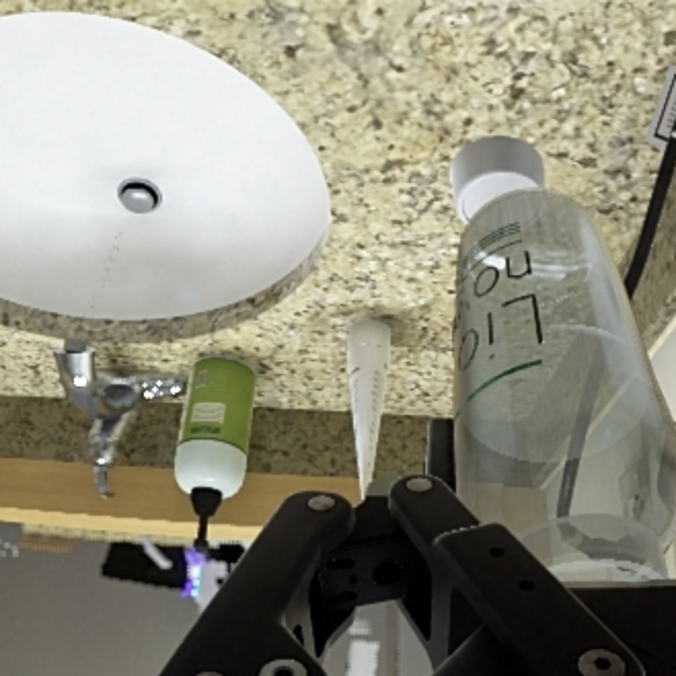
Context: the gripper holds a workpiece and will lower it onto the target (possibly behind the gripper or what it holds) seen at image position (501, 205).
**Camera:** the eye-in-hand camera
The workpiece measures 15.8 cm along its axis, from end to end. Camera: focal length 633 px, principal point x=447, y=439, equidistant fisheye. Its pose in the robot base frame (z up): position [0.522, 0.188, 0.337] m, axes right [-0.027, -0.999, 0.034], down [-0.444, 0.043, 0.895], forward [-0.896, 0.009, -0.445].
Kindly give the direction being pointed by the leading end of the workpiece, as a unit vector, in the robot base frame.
[-0.26, -0.04, -0.97]
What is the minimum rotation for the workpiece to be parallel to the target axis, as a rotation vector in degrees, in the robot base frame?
[2, -15, 0]
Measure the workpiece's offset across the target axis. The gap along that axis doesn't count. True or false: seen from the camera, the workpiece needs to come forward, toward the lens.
True
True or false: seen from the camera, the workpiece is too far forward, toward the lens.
False
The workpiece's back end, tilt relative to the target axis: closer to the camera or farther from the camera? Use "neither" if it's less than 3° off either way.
Closer
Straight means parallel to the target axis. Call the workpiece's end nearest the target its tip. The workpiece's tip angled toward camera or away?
away
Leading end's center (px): x=531, y=250
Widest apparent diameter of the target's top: 90 px
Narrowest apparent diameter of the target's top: 64 px
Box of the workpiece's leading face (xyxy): [459, 186, 602, 307]
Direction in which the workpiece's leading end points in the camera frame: [0.01, -0.75, 0.66]
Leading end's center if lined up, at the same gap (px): x=504, y=222
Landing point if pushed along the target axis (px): x=529, y=232
